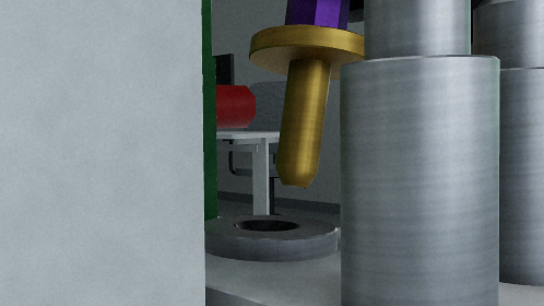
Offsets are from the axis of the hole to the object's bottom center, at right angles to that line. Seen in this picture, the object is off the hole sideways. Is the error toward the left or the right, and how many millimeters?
Toward the right, 5.3 mm
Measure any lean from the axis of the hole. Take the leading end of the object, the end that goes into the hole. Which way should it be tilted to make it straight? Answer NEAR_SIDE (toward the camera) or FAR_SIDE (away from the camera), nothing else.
FAR_SIDE
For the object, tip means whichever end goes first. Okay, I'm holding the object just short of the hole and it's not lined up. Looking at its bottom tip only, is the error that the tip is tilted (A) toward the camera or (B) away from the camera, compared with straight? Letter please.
A
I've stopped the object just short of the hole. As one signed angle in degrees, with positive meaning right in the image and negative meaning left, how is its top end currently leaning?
8°
